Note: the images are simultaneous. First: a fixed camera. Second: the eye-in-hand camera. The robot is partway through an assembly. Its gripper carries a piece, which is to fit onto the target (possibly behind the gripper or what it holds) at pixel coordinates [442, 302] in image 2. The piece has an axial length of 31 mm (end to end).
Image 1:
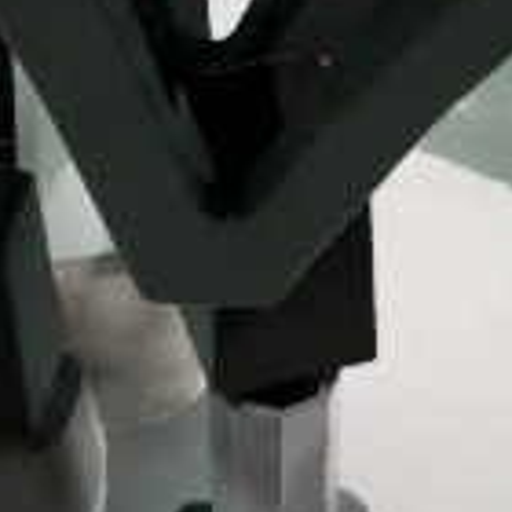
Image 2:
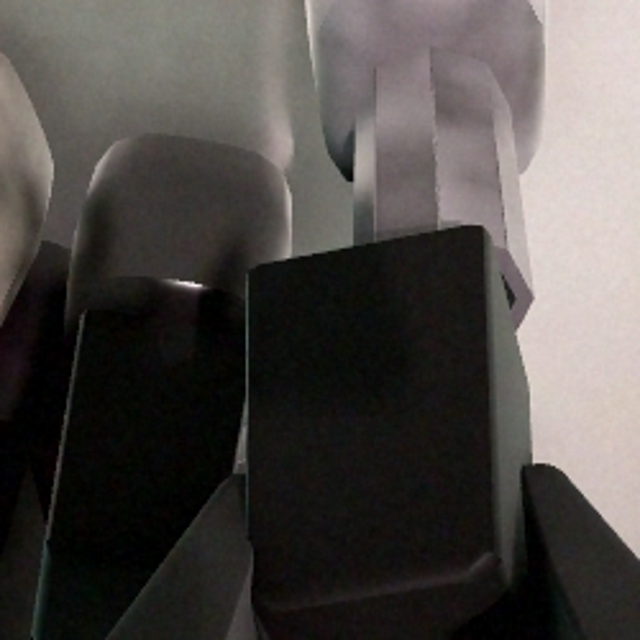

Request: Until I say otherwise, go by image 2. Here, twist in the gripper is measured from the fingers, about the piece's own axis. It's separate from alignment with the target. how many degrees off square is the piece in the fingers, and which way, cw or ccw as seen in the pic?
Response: 12.3° ccw
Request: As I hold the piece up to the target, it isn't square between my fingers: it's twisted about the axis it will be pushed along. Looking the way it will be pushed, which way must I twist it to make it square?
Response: Clockwise
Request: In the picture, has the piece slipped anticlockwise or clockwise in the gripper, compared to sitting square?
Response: anticlockwise
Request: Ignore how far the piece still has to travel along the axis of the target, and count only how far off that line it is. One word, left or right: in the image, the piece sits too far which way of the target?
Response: left
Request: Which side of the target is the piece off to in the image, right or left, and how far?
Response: Left, 4.2 mm
